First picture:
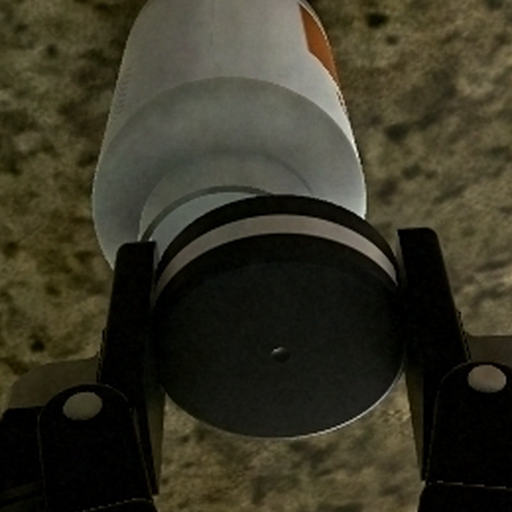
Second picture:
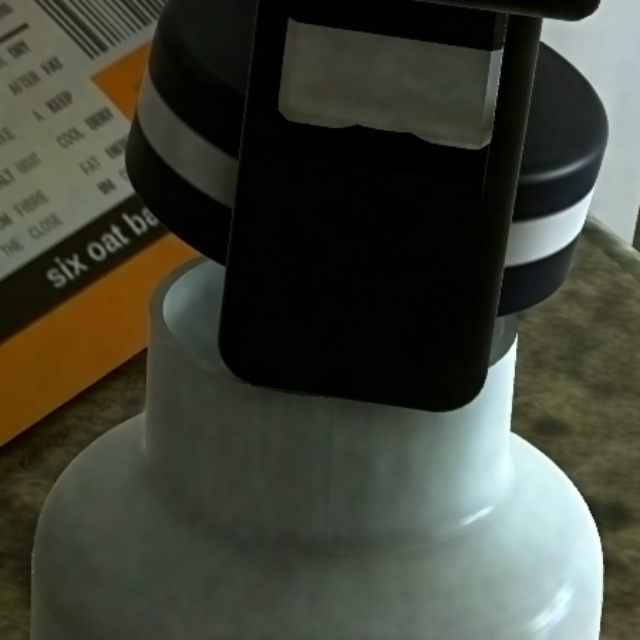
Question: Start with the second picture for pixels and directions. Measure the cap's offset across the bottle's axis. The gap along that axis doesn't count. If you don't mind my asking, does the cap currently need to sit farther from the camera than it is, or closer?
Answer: closer

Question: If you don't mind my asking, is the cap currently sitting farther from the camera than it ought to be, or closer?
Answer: farther

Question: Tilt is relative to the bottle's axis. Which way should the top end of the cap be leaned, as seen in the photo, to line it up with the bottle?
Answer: Left

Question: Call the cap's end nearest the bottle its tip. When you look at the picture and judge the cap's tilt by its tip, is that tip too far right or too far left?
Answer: The tip is too far left.

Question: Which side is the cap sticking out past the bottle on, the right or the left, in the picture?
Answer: right

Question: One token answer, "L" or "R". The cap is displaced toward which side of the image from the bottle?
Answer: R

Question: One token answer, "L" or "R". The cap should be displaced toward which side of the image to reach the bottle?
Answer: L
